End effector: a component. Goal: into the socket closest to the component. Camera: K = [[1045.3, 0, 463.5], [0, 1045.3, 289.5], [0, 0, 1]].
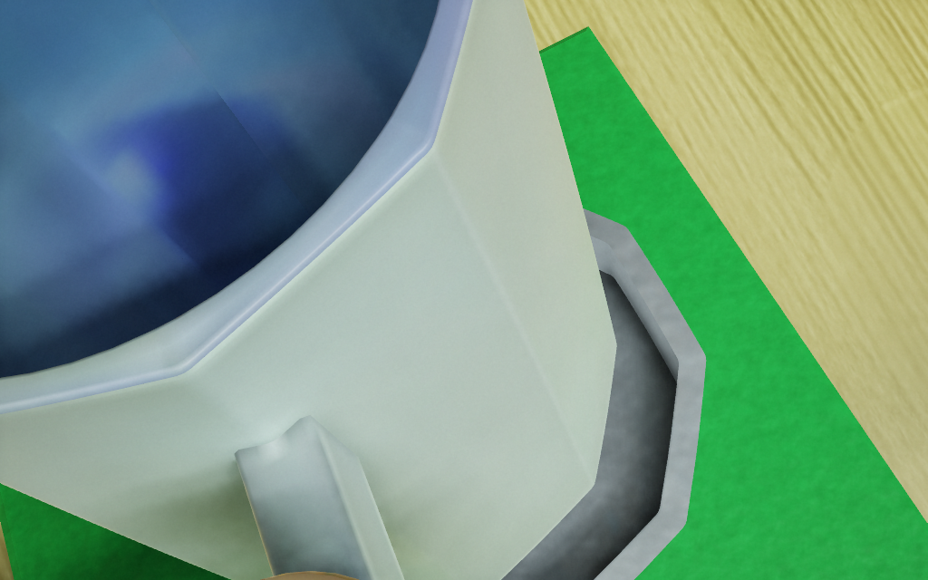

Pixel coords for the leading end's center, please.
(393, 388)

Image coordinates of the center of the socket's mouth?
(439, 402)

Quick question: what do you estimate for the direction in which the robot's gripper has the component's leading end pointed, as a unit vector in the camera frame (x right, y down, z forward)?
[0.24, 0.43, 0.87]

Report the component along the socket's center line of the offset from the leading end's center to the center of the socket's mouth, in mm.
5.8

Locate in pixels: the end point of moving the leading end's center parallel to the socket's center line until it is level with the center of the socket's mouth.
(401, 398)

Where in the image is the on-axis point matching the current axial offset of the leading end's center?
(432, 392)

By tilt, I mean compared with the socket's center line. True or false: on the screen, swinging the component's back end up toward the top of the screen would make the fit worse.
True

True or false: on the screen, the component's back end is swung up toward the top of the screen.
True

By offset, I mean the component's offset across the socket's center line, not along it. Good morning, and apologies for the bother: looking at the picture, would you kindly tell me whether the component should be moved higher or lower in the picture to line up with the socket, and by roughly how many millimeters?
Lower, by 1.2 mm

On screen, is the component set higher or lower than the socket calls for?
higher

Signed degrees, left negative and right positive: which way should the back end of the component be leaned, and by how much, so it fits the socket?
+3°

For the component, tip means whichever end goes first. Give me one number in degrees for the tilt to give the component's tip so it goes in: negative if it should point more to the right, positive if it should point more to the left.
+3°
